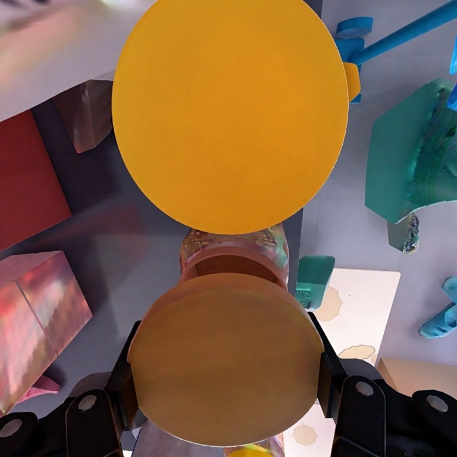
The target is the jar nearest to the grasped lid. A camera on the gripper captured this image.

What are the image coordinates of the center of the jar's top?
(231, 303)

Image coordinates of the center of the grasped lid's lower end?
(226, 355)

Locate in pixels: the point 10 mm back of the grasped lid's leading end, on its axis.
(227, 374)

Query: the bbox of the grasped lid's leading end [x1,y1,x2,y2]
[134, 272, 316, 421]

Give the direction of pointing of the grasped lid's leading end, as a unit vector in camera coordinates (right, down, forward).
[-0.03, -0.28, 0.96]

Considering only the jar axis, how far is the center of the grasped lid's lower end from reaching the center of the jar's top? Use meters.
0.0511 m

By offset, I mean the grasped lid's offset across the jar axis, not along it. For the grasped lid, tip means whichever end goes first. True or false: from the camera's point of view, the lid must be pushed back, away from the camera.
True

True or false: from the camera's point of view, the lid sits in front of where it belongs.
True

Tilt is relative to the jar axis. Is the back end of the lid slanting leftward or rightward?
It slants rightward.

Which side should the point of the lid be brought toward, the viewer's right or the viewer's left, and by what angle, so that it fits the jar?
The viewer's right, 7°

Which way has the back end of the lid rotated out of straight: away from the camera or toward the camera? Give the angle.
Toward the camera, 7°

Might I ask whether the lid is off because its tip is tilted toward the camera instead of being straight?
No
